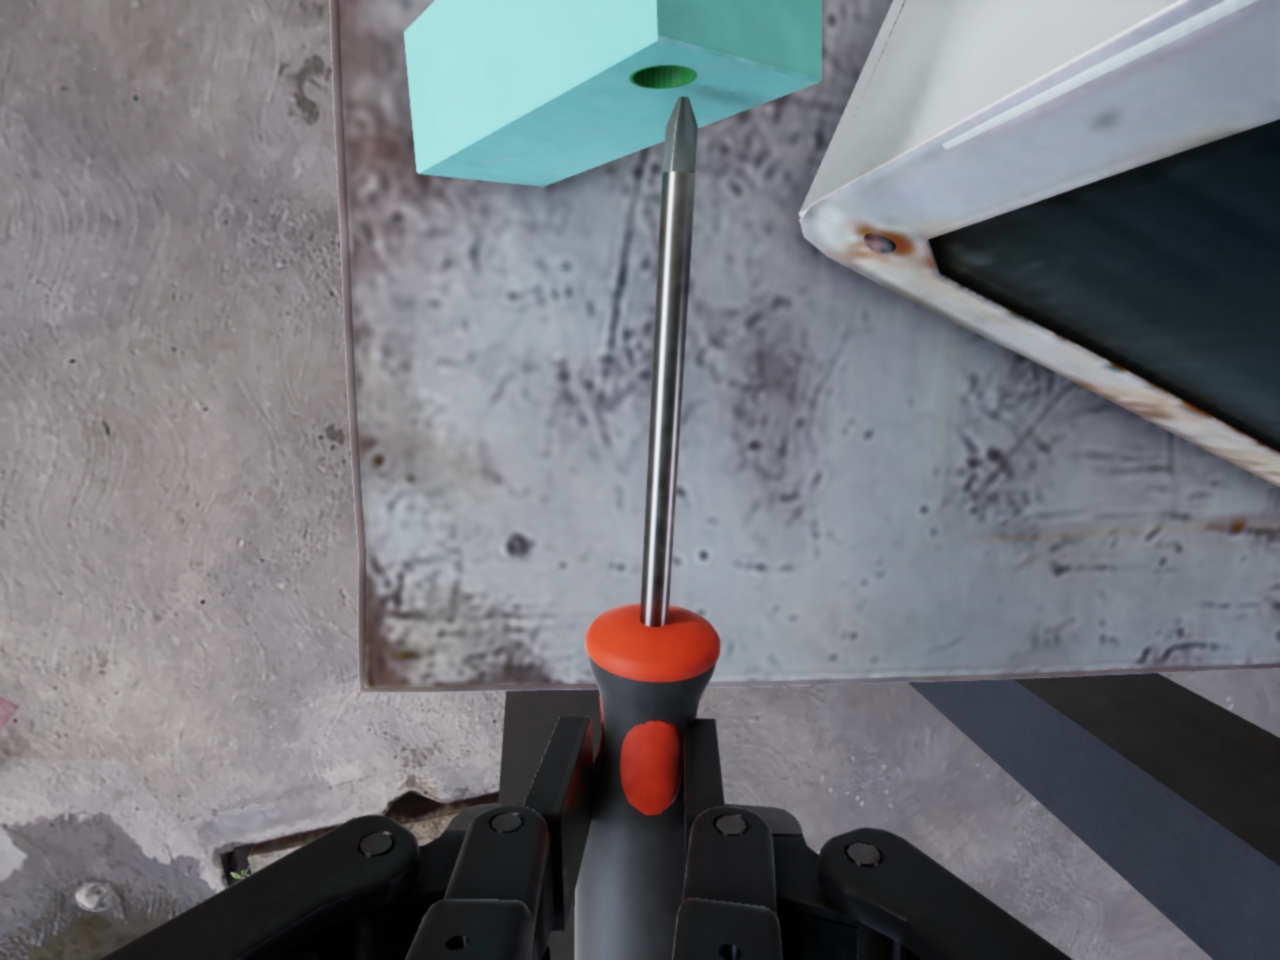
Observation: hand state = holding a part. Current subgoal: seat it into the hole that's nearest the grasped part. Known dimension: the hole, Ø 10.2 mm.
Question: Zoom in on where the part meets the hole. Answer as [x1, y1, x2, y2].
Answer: [560, 40, 760, 240]
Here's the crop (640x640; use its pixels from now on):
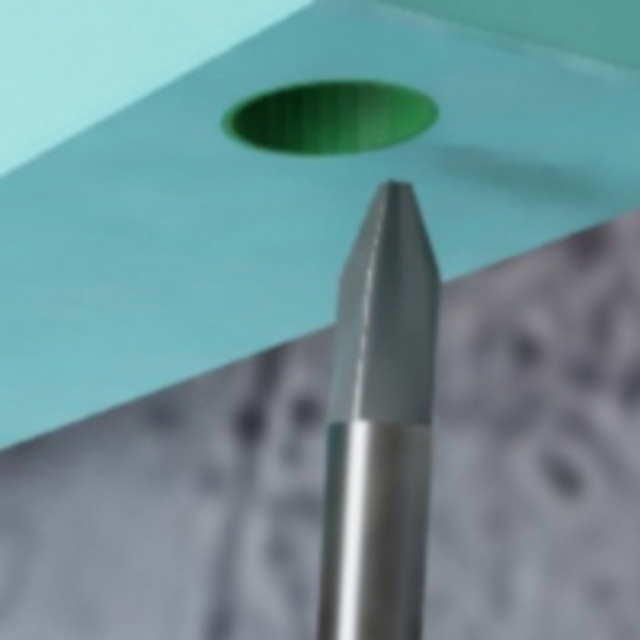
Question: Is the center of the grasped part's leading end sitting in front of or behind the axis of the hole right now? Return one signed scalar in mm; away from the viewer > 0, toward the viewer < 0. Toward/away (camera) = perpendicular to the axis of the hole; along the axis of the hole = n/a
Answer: 3.1
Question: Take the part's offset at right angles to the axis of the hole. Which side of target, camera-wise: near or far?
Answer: Far.
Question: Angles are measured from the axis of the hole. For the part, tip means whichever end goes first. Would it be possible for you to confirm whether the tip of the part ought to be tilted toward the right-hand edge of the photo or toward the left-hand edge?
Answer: It ought to be tilted toward the left-hand edge.
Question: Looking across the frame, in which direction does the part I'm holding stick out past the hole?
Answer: To the right.
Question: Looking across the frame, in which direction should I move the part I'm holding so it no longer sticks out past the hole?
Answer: To the left.
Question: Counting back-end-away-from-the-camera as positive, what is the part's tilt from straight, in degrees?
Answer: 4 degrees
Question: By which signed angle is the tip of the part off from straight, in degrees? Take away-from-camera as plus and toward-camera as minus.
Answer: -4°
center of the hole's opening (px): (329, 119)
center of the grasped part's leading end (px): (394, 183)
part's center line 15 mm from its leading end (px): (377, 488)
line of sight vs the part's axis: 78°
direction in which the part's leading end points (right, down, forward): [0.05, -0.96, -0.27]
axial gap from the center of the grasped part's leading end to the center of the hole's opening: 2.3 mm
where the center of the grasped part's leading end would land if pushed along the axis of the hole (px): (393, 136)
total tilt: 7°
